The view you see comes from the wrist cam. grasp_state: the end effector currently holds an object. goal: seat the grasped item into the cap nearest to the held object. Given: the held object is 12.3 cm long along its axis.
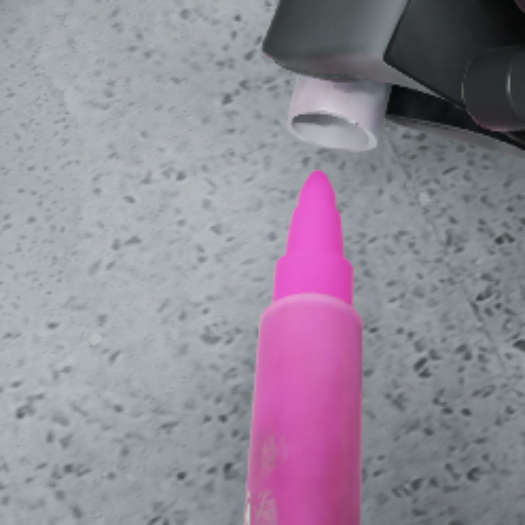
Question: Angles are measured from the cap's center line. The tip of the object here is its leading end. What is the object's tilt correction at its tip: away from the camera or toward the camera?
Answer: The tip needs 12.7° toward the camera.
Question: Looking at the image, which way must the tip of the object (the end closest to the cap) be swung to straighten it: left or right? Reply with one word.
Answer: right
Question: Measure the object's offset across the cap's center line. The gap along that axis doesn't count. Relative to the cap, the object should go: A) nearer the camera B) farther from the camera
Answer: A
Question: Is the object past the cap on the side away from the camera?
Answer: Yes
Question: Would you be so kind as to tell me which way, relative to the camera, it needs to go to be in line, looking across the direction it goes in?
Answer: Toward the camera
